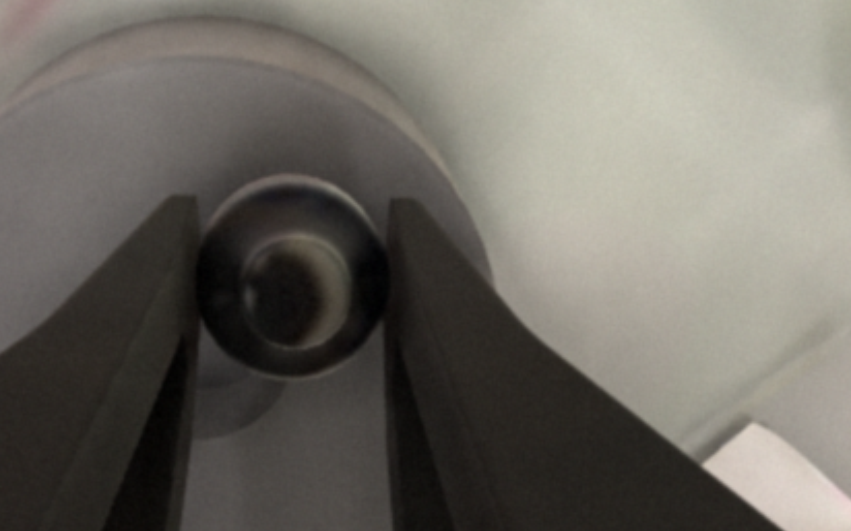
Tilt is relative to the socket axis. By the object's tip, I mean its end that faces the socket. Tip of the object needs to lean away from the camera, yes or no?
No
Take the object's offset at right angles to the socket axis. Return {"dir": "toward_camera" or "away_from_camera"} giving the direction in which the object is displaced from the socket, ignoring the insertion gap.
{"dir": "toward_camera"}
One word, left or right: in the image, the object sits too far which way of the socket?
right
